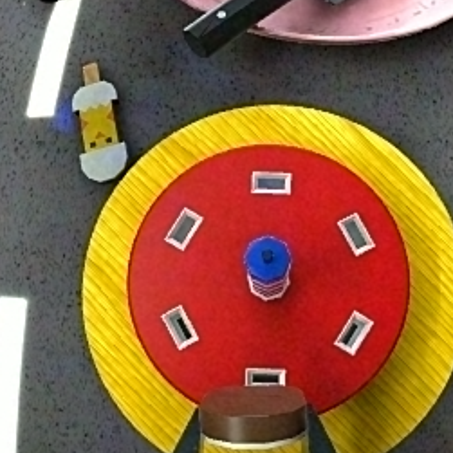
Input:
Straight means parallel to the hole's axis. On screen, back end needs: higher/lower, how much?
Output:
Higher, 8°

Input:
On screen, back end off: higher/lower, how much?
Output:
Lower, 8°

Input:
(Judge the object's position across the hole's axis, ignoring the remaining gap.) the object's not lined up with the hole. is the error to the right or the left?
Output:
to the left

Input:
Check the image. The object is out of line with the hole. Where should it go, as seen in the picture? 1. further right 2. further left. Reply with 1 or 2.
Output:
1
